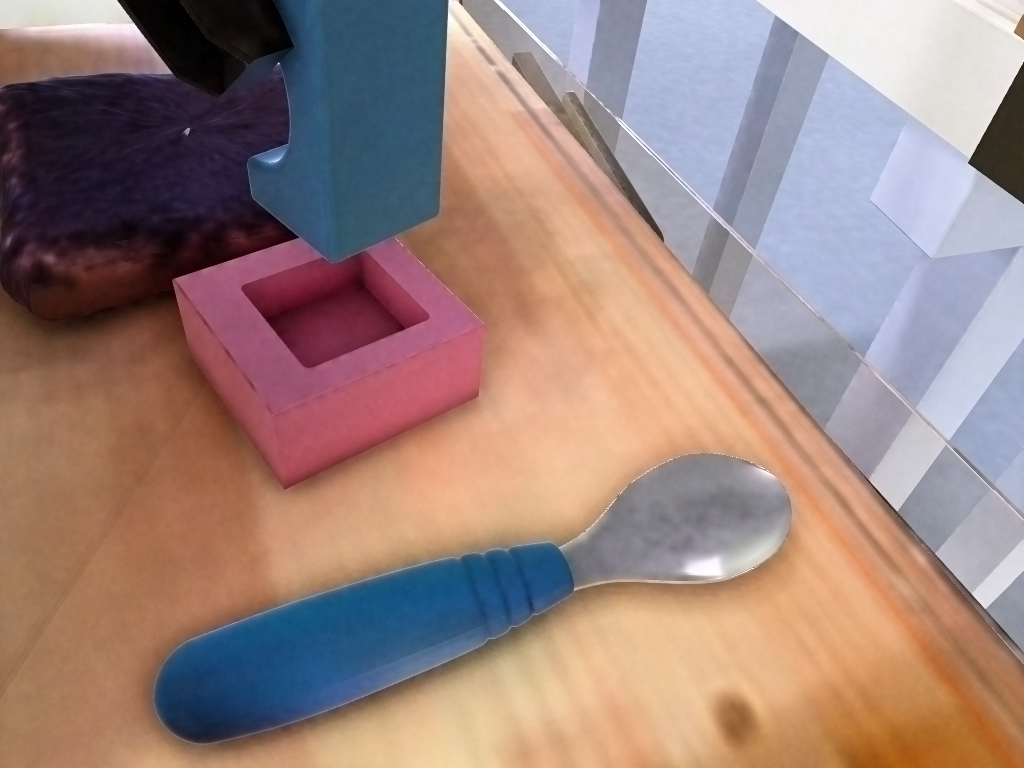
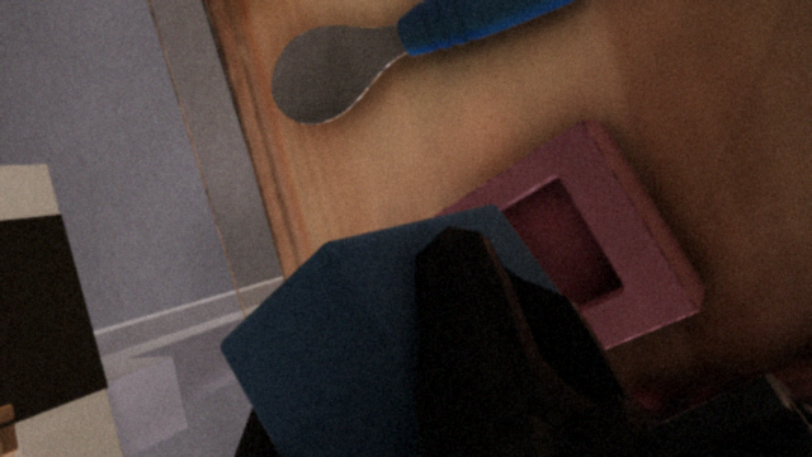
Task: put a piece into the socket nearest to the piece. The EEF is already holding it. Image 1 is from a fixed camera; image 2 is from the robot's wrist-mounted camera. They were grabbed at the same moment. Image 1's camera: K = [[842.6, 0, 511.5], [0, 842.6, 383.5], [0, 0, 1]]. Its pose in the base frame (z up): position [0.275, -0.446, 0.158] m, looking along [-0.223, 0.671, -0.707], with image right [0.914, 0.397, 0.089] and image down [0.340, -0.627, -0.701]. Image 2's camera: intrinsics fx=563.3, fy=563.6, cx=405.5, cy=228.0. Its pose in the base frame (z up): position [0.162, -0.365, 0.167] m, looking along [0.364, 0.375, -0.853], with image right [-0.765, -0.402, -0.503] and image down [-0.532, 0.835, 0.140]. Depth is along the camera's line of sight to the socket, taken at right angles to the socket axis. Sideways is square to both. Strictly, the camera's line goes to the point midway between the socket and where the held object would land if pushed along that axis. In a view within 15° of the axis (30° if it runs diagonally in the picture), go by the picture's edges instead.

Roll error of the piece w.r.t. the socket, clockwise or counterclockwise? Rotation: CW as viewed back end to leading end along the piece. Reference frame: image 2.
Counterclockwise

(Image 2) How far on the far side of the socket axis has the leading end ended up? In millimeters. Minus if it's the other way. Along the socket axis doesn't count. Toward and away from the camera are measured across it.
4.7

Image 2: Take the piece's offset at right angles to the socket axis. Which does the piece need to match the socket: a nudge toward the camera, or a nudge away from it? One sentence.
It needs a nudge toward the camera.

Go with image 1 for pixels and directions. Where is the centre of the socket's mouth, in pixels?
(335, 302)

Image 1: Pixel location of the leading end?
(346, 208)

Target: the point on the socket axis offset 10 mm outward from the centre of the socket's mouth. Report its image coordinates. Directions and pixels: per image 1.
(332, 268)

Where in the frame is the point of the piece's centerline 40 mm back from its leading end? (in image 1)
(337, 28)

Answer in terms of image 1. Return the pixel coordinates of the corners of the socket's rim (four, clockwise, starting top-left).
(238, 286), (359, 244), (432, 317), (306, 370)

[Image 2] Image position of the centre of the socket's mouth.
(535, 260)

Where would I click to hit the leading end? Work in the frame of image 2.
(486, 291)

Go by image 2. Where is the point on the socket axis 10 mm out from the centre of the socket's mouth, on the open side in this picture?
(523, 268)

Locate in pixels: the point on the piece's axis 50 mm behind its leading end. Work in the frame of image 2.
(360, 363)

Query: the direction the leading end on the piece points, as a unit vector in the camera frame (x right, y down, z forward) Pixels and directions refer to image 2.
[0.51, -0.12, 0.85]

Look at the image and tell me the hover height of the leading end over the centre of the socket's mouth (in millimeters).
24.3 mm

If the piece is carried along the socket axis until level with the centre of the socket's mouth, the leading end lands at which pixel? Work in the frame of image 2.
(521, 270)

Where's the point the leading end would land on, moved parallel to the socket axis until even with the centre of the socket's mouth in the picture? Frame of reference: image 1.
(351, 294)

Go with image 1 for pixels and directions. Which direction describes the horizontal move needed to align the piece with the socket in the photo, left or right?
Left
